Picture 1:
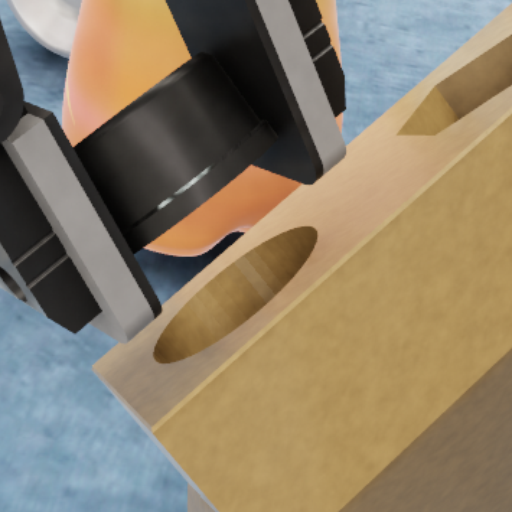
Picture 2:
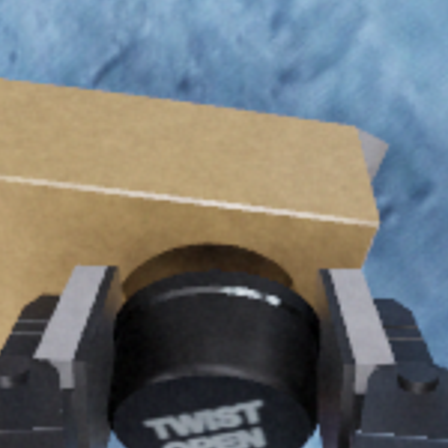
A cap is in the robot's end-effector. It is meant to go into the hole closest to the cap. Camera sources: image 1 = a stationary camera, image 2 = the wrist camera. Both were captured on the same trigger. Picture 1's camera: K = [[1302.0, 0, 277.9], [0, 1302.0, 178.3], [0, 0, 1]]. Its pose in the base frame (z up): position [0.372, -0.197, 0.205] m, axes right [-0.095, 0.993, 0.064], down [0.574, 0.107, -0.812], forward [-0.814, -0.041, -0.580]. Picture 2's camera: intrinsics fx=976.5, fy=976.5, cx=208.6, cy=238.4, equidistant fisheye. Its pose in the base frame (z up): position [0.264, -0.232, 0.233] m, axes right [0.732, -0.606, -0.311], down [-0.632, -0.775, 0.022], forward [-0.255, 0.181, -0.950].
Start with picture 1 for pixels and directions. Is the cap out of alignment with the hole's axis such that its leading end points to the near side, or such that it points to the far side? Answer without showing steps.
near side
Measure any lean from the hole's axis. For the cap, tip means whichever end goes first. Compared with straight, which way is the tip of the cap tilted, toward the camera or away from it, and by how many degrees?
Toward the camera, 7°
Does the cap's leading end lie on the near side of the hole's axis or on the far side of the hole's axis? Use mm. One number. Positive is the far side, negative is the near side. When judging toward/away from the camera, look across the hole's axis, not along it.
-13
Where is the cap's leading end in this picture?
[191, 202]
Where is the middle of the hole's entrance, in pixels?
[234, 292]
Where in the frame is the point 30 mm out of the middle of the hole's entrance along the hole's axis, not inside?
[119, 149]
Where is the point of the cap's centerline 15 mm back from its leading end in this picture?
[129, 122]
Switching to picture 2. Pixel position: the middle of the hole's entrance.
[207, 312]
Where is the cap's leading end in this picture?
[217, 337]
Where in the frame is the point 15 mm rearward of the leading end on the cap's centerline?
[215, 419]
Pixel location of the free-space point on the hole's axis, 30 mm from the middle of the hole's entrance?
[213, 447]
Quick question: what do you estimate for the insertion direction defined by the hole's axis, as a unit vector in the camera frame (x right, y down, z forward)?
[-0.03, -0.67, 0.75]
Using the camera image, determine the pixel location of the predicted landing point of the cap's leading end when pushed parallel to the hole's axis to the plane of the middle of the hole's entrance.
[213, 256]
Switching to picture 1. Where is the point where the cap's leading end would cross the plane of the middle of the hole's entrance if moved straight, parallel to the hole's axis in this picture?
[266, 296]
